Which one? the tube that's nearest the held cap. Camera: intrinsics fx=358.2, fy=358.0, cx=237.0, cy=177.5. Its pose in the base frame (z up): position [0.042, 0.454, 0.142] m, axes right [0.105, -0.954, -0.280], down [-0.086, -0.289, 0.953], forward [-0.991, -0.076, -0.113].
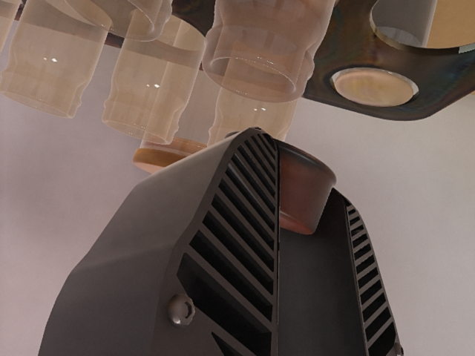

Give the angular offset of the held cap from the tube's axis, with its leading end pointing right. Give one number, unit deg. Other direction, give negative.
7.1
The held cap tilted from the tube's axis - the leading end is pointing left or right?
right
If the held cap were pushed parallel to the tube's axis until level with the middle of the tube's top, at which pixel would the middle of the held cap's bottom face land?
(294, 105)
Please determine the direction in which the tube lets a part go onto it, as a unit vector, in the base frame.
[0.00, 0.00, -1.00]
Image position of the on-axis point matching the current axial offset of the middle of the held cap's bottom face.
(234, 140)
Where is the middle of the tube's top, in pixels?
(251, 82)
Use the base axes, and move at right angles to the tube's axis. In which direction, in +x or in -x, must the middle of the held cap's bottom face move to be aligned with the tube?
+x
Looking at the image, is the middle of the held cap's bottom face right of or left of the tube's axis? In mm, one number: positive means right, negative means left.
12.2
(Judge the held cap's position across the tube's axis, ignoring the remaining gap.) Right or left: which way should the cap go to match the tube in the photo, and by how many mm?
Left, 12.2 mm
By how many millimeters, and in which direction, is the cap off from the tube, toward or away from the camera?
7.3 mm away from the camera
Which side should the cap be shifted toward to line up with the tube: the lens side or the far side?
the lens side
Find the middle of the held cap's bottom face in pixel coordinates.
(279, 159)
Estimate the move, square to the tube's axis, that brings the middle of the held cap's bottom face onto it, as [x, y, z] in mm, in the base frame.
[5.9, 12.9, 0.0]
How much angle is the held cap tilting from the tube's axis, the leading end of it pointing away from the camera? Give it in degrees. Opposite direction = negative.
3.5
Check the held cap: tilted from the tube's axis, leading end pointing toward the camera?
no
